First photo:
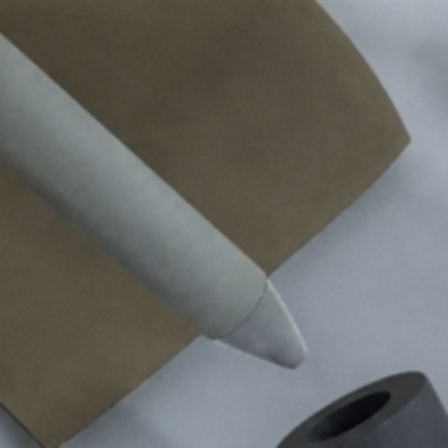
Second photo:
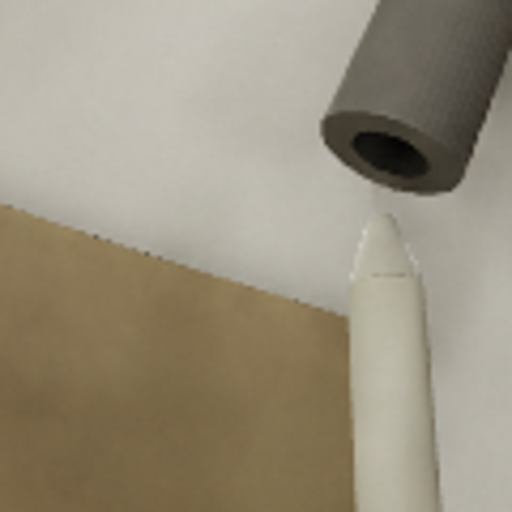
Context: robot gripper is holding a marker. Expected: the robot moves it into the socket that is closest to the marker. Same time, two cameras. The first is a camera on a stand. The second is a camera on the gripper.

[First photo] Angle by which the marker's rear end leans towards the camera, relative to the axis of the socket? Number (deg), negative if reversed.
16

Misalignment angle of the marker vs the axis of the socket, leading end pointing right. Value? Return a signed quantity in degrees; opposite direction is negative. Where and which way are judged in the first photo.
18
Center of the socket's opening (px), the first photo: (348, 416)
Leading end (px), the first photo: (298, 360)
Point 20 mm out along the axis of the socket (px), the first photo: (271, 278)
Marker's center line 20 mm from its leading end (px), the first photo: (181, 258)
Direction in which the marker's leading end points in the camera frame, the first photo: [0.66, 0.60, 0.46]
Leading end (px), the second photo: (381, 217)
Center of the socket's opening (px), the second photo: (390, 155)
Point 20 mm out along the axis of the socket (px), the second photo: (339, 273)
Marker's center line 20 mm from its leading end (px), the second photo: (389, 349)
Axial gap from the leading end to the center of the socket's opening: 9.7 mm
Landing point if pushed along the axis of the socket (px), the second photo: (405, 161)
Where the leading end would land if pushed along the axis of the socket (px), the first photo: (335, 426)

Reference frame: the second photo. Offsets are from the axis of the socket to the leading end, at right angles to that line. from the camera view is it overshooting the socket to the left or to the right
to the right

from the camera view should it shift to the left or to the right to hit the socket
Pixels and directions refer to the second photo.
to the left
